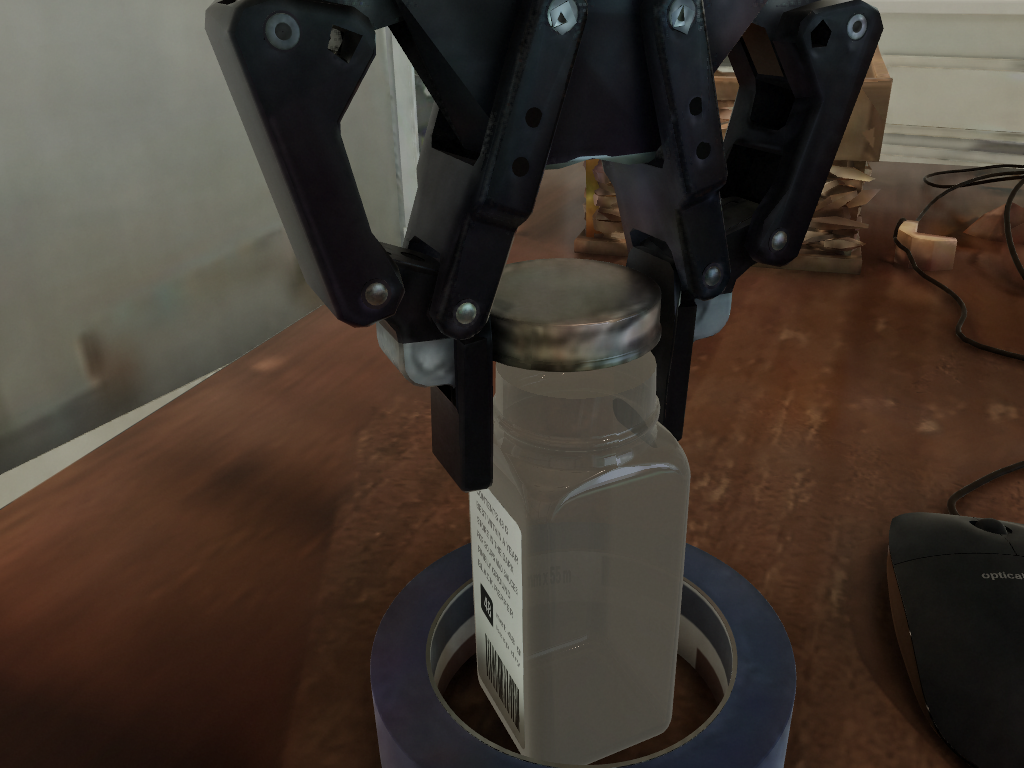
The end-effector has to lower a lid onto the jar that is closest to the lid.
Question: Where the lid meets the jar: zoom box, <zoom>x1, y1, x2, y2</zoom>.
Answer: <zoom>390, 170, 690, 470</zoom>
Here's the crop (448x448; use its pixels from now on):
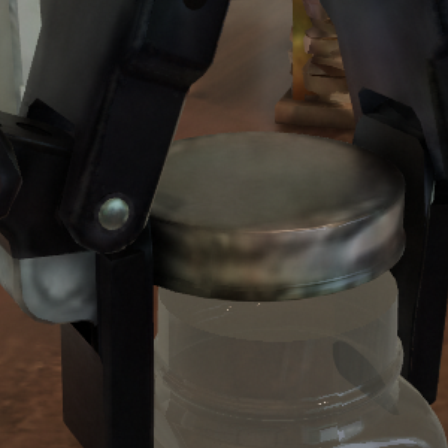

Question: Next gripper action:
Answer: Move the lid 3.2 mm right and 5.1 mm towards the camera. Then slide it straight on.

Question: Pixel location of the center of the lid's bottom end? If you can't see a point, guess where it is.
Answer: (256, 241)

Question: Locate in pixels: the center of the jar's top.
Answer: (277, 284)

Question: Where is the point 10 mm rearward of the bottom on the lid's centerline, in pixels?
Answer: (257, 179)

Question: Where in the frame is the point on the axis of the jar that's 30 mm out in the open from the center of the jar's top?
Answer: (279, 92)

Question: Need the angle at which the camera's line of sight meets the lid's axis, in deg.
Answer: 67

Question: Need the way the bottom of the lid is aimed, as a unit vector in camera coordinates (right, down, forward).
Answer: [0.01, 0.90, 0.44]

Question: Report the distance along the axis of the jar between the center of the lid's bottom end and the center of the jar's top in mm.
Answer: 5.0 mm

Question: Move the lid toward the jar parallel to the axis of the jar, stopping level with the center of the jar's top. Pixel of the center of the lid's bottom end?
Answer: (256, 270)
